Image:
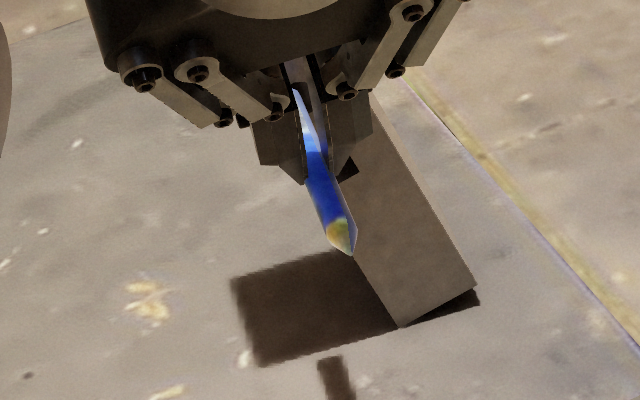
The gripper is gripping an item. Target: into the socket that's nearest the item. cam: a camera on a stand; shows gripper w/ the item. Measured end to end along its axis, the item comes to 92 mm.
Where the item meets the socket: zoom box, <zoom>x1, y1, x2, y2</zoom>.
<zoom>230, 20, 360, 150</zoom>
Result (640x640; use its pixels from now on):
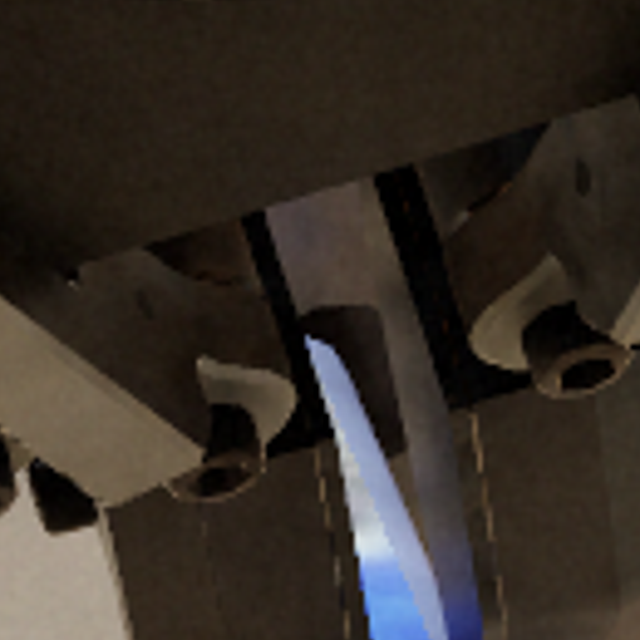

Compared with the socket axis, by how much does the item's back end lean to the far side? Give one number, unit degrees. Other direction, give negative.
-4.8

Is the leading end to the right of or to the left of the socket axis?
Left

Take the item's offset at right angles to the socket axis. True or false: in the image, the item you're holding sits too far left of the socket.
True

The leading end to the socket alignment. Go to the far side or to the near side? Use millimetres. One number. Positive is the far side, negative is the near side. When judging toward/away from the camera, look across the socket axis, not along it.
+4

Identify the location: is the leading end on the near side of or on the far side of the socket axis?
Near side
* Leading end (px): [281, 397]
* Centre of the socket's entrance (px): [336, 393]
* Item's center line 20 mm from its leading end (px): [343, 548]
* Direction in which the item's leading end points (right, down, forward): [-0.19, -0.47, 0.86]

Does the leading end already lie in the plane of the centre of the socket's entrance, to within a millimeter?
No
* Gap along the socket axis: 4 mm
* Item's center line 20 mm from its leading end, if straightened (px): [352, 571]
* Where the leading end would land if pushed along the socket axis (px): [268, 365]
